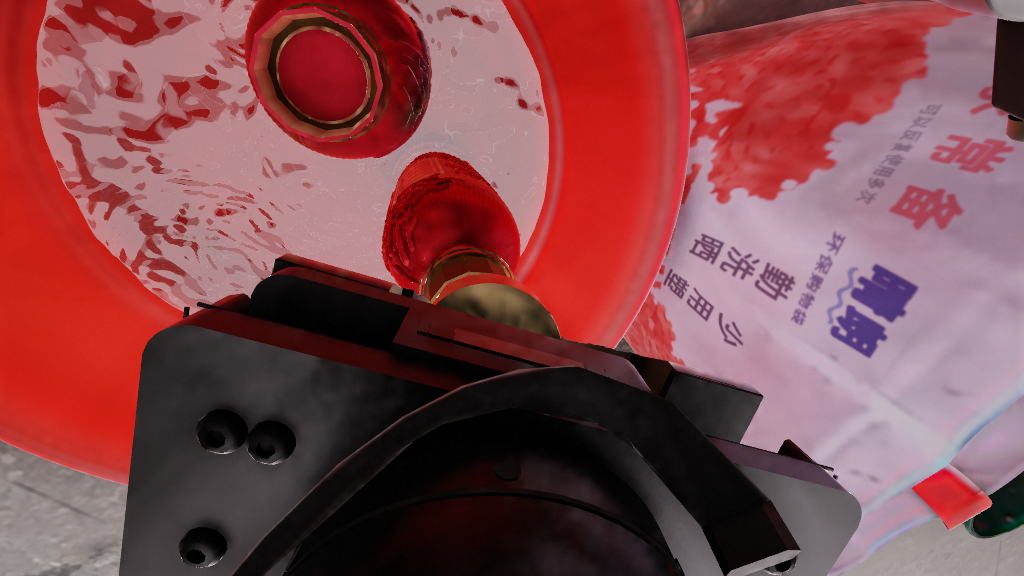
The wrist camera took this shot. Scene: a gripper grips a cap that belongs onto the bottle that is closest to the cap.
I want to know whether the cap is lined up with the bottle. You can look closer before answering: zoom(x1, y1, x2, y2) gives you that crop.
zoom(330, 150, 600, 420)
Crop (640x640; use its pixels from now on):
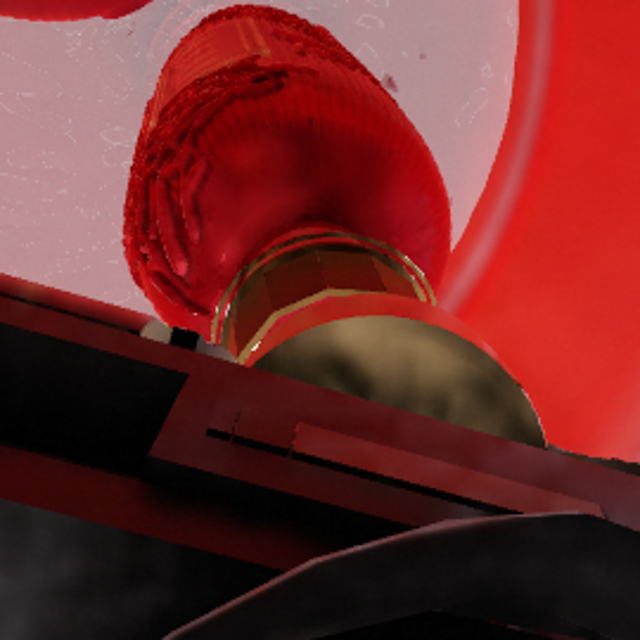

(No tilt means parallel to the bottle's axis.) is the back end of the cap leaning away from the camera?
no

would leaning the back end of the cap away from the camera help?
yes

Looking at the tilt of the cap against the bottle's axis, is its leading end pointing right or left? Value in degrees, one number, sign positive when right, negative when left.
4

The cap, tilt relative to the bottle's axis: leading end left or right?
Right

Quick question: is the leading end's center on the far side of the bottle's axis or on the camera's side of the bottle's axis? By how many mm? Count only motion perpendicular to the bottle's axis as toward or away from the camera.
Camera's side, 11 mm

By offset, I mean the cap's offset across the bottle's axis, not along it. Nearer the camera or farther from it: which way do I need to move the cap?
Farther from it.
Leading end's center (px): [373, 441]
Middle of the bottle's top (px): [342, 386]
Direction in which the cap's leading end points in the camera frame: [-0.07, -0.19, 0.98]
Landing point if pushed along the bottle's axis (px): [339, 336]
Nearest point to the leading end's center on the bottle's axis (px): [376, 496]
